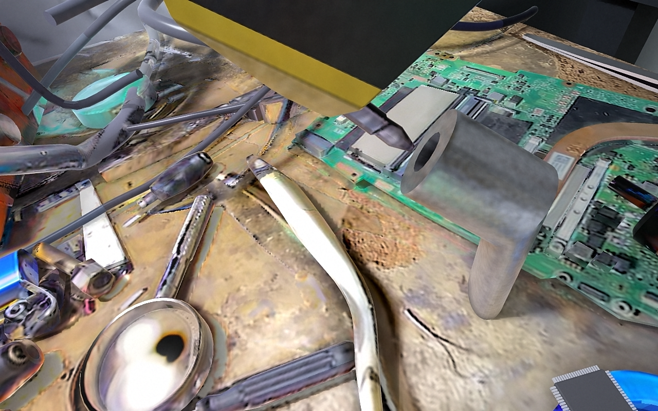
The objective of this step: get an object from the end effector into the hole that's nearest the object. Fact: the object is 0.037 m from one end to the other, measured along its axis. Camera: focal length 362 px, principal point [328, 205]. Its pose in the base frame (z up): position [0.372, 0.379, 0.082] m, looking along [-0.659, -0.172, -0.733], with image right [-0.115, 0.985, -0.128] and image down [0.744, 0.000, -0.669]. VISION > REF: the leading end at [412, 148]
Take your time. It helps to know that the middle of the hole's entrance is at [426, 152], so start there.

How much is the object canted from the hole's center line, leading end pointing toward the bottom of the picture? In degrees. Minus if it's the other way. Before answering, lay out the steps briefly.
Leading end at [412, 148]
10 mm back along its center line: [381, 126]
If it were straight, that would be at [379, 129]
The difference has a component of 4.0 px toward the top of the picture
At about 4.0 px/mm, that's 4.0 / 4.0 = 1.0 mm
Its rear end leans asin(1.0 / 10) = 6° that way, so its leading end points toward the bottom of the picture
Final answer: 6
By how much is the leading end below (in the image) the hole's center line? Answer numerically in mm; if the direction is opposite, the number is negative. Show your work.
Leading end at [412, 148], hole at [426, 152]
Gap along the axis ≈ 4.0 mm
Pushed straight in, it lands at [425, 156]
Its miss has a component of 4.0 px toward the bottom of the picture
Scale that way ≈ 3.92 px/mm
Offset = 4.0 / 3.92 = 1.0 mm
Final answer: 1.0
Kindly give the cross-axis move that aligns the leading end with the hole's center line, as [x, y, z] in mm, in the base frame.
[-1.6, 0.4, 0.0]
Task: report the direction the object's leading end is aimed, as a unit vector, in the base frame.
[0.24, 0.79, -0.56]
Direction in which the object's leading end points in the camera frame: [0.82, 0.55, 0.12]
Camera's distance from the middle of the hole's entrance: 10.0 cm
